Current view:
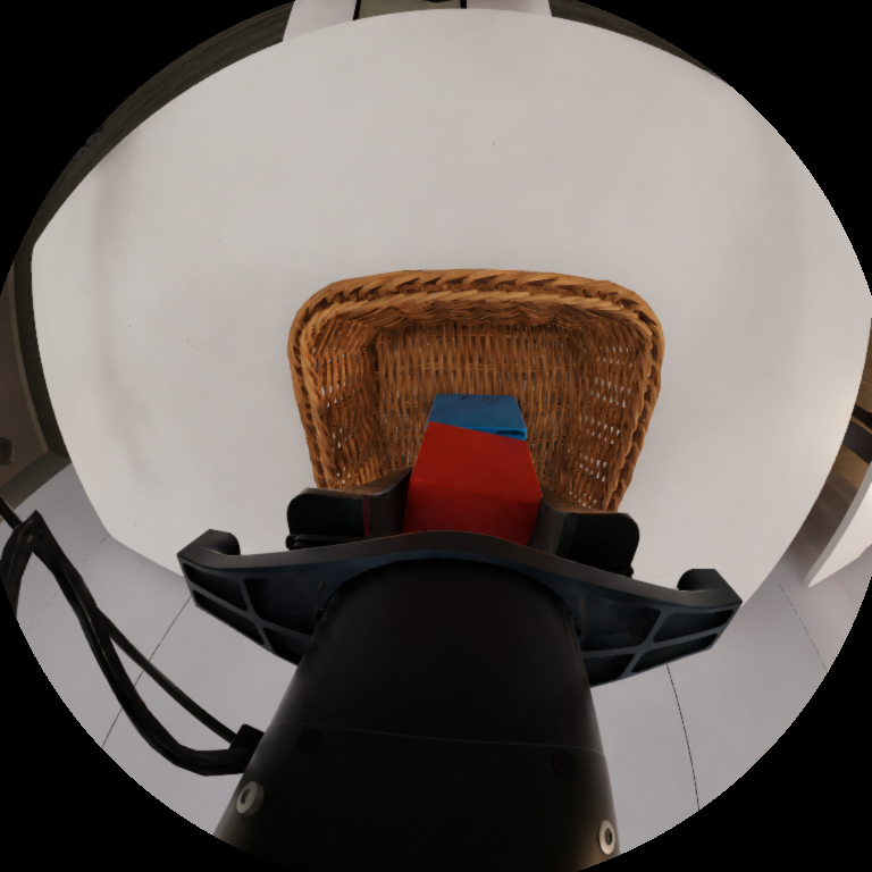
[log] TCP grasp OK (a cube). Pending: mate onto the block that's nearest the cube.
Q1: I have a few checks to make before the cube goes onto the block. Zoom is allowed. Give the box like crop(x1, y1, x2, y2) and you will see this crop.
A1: crop(360, 390, 570, 600)
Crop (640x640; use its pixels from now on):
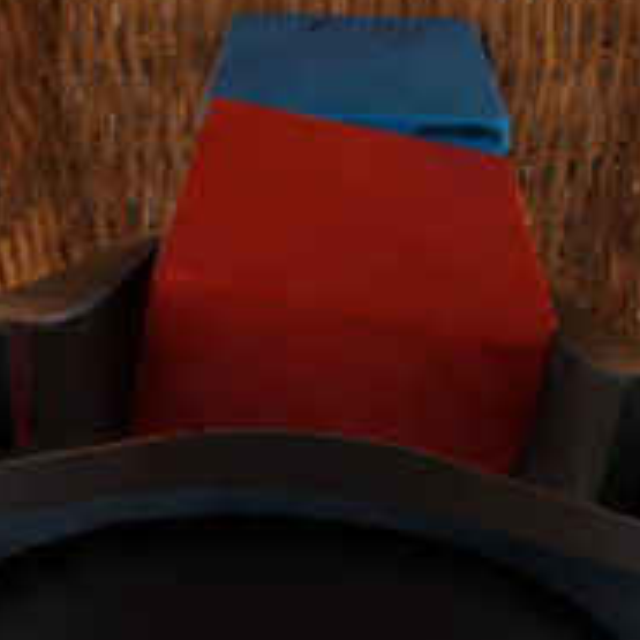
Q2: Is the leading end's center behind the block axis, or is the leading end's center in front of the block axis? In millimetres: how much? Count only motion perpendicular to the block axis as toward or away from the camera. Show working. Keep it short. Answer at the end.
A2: Leading end at (329, 252), block at (349, 249)
Gap along the axis ≈ 1.5 mm
Pushed straight on, it lands at (329, 248)
Its miss has a component of 0.9 px toward the viewer
Scale that way ≈ 4.93 px/mm
Offset = 0.9 / 4.93 = 0.2 mm
Final answer: In front, 0.2 mm
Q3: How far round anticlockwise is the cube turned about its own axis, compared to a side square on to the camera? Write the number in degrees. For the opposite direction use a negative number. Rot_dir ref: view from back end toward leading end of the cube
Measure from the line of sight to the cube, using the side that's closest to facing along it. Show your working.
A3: Across its leading end, its midline runs from (187, 224) to (467, 279)
Square to the camera, that would run from (185, 245) to (472, 258)
So it's rolled about 10° clockwise
Final answer: -10
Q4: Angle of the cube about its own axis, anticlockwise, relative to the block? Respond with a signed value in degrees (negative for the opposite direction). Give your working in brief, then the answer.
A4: Across its leading end, its midline runs from (187, 224) to (467, 279)
Matched to the block, that would run from (185, 246) to (472, 257)
So it's rolled about 11° clockwise
Final answer: -11
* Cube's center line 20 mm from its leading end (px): (325, 325)
